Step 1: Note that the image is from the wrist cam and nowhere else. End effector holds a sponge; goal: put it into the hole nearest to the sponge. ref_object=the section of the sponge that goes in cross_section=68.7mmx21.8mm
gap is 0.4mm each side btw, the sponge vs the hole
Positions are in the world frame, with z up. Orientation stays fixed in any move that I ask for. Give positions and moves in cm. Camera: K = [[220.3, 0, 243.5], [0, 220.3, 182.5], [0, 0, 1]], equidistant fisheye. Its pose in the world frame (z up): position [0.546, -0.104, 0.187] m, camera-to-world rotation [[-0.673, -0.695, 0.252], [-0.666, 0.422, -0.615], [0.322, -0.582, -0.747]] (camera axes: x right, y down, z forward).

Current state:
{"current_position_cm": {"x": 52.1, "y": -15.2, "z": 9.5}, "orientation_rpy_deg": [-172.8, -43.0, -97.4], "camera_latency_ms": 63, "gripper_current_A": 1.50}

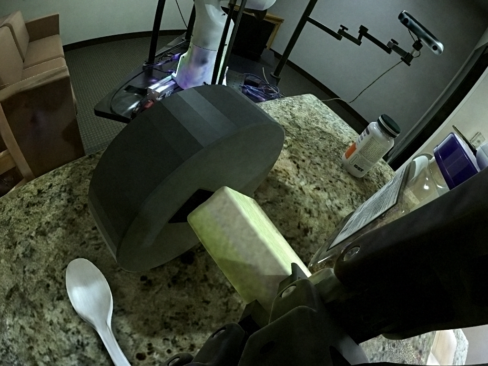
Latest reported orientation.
[-172.8, -43.0, -97.4]
